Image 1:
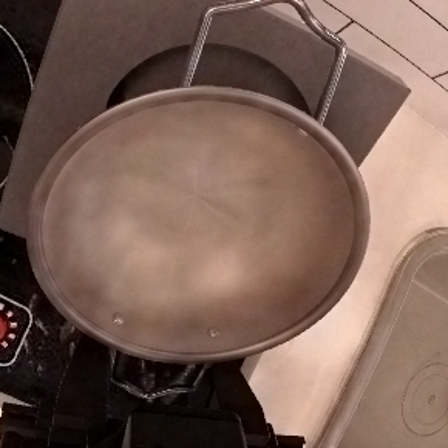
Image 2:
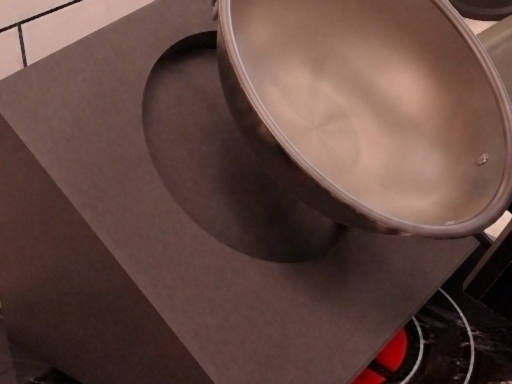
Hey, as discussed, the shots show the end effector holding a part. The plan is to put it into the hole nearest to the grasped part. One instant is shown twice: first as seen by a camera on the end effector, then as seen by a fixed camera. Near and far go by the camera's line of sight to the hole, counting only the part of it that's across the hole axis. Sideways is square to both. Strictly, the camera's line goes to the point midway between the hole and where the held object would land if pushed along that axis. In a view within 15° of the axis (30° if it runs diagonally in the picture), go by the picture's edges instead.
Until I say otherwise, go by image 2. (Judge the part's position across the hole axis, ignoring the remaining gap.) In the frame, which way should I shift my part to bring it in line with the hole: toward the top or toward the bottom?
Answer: top

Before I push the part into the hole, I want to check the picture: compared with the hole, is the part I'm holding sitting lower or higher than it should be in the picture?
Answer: lower

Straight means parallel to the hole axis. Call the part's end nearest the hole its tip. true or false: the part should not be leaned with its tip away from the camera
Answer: false

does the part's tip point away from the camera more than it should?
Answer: no

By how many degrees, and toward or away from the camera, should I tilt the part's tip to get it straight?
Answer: 5 degrees, away from the camera.
